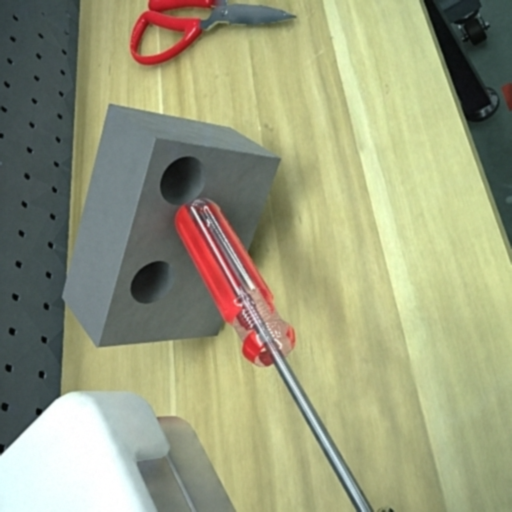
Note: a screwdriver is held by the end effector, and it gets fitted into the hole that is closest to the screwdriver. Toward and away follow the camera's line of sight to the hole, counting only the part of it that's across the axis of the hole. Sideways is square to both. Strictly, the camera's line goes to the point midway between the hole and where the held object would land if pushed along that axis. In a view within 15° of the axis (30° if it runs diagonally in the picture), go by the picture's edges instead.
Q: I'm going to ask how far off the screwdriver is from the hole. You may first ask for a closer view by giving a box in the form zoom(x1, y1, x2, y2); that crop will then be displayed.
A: zoom(170, 100, 400, 330)
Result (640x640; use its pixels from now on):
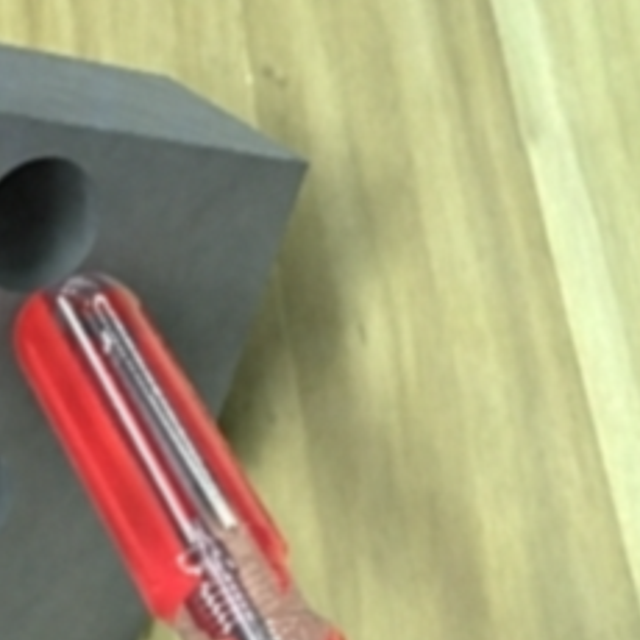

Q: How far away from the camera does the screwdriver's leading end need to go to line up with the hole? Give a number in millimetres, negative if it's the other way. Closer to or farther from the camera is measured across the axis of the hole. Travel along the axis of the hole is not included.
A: -14

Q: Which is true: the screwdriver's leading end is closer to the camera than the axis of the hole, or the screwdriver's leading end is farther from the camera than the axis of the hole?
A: Farther

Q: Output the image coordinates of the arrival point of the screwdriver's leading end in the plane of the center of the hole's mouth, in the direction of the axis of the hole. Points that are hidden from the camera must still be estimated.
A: [61, 305]

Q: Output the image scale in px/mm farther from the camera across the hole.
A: 4.9

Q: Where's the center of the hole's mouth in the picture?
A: [38, 226]

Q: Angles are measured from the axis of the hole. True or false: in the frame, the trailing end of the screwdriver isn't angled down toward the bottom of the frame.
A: False

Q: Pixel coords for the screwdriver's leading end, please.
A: [66, 310]

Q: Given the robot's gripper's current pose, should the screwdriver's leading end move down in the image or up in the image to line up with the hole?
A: Up

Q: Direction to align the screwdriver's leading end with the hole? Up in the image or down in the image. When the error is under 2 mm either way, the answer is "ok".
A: Up

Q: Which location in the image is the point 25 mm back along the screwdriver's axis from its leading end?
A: [124, 410]

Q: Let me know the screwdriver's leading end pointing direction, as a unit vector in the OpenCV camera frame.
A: [-0.43, -0.69, 0.59]
